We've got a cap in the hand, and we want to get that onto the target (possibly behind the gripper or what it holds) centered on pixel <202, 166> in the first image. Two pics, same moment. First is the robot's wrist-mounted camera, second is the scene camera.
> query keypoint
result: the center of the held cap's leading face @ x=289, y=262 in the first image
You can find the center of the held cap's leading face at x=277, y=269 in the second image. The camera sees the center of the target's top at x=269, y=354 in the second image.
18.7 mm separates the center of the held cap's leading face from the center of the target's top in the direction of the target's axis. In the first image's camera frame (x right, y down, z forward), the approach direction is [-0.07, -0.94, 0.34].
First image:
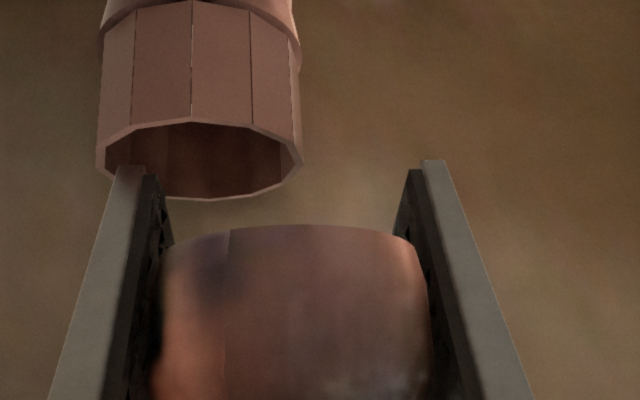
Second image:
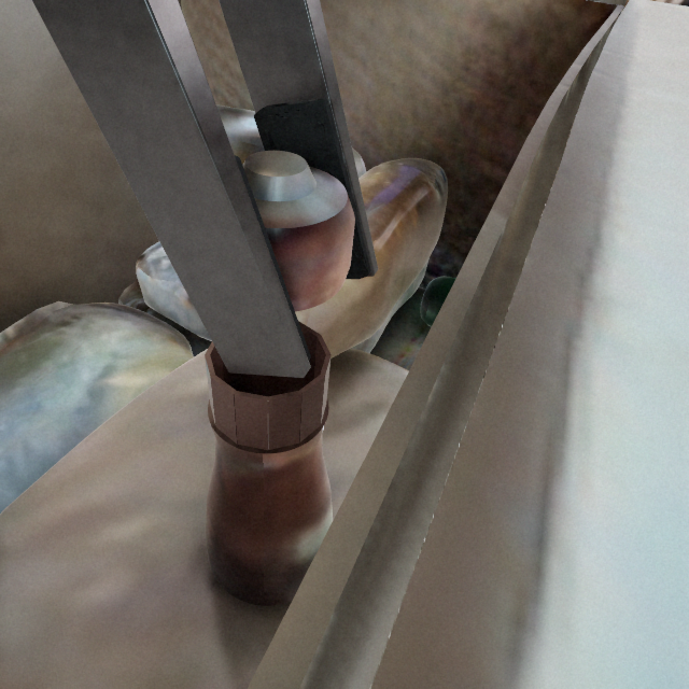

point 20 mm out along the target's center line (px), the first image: x=202, y=282
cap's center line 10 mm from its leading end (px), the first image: x=290, y=329
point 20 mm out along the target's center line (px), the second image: x=268, y=296
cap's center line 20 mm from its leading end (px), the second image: x=276, y=203
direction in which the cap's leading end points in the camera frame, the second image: [-0.08, 0.74, 0.67]
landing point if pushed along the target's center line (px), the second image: x=276, y=322
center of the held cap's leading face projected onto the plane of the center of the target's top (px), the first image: x=283, y=151
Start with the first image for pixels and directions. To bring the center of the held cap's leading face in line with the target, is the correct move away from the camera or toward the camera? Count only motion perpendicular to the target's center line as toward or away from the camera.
away
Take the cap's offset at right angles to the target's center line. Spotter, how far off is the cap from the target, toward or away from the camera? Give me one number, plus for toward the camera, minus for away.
+5.7 mm
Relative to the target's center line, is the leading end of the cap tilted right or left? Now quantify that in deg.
1° right
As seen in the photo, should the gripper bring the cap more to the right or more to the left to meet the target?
It should bring it more to the left.
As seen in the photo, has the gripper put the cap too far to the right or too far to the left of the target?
It has put it too far to the right.
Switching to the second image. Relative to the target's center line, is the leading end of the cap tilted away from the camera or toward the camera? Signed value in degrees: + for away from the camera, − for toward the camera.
+1
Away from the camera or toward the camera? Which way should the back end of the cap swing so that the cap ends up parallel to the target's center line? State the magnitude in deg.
1° away
